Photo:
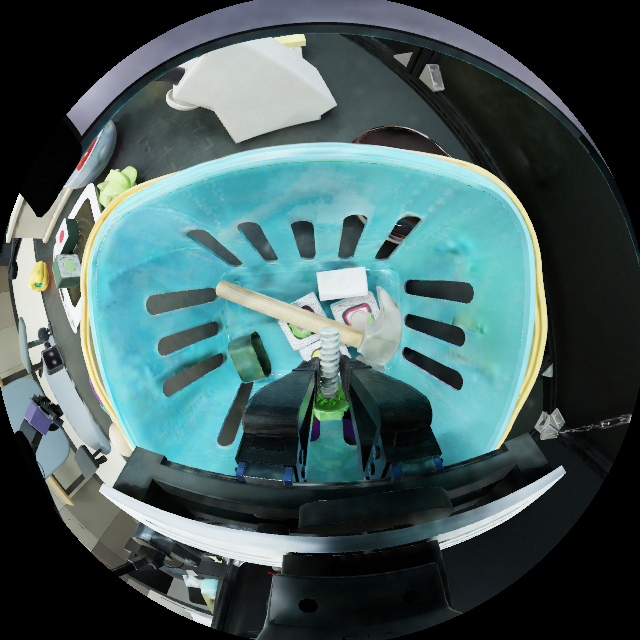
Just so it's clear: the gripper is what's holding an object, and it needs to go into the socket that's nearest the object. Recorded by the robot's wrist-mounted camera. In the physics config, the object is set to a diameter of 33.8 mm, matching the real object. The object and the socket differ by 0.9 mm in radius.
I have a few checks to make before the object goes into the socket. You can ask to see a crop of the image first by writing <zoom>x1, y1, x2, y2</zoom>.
<zoom>180, 350, 430, 600</zoom>
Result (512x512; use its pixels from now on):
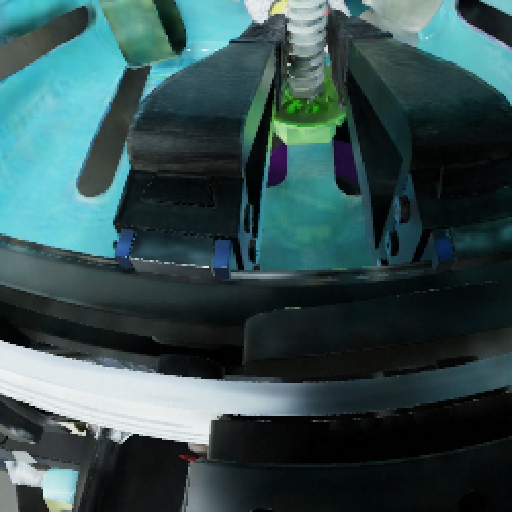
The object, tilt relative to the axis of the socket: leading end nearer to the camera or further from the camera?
Further
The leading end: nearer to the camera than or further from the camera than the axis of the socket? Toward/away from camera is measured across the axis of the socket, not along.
Nearer
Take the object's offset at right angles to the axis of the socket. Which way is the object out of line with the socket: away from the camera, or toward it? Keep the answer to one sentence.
It is out of line toward the camera.
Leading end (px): (305, 120)
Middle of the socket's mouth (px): (319, 201)
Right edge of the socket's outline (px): (361, 201)
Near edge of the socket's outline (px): (319, 230)
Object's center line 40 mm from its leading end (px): (306, 18)
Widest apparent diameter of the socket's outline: 84 px
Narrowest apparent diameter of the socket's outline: 54 px
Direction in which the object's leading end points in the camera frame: [0.01, 0.95, 0.32]
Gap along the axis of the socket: 54 mm
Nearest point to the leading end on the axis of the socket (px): (323, 95)
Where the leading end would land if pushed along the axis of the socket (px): (304, 230)
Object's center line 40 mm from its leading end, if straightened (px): (305, 9)
